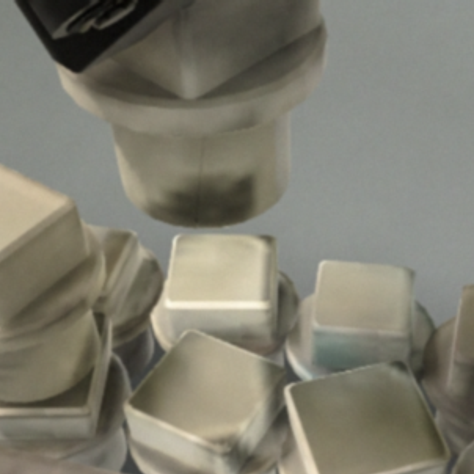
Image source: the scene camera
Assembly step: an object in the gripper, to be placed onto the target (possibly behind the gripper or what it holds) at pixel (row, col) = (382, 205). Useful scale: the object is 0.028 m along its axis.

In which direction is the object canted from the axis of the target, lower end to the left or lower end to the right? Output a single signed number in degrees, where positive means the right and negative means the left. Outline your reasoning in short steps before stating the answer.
Lower end at (208, 179)
20 mm back along its center line: (190, 17)
If it were straight, that would be at (189, 14)
The difference has a component of 0.5 px to the right
At about 10.14 px/mm, that's 0.5 / 10.14 = 0.0 mm
Its top leans asin(0.0 / 20) = 0° that way
So: 0
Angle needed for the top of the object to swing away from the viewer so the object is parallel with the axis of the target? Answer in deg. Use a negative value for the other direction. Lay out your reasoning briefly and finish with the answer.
Lower end at (208, 179)
20 mm back along its center line: (190, 17)
If it were straight, that would be at (189, 14)
The difference has a component of 3.0 px toward the viewer
At about 4.91 px/mm, that's 3.0 / 4.91 = 0.6 mm
Its top leans asin(0.6 / 20) = 2° that way, so its lower end points away from the viewer
So: 2
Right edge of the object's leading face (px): (290, 171)
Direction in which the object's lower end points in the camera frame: [-0.05, 0.62, 0.78]
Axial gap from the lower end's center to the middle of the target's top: 36.7 mm
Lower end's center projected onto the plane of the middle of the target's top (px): (231, 377)
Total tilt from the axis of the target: 2°
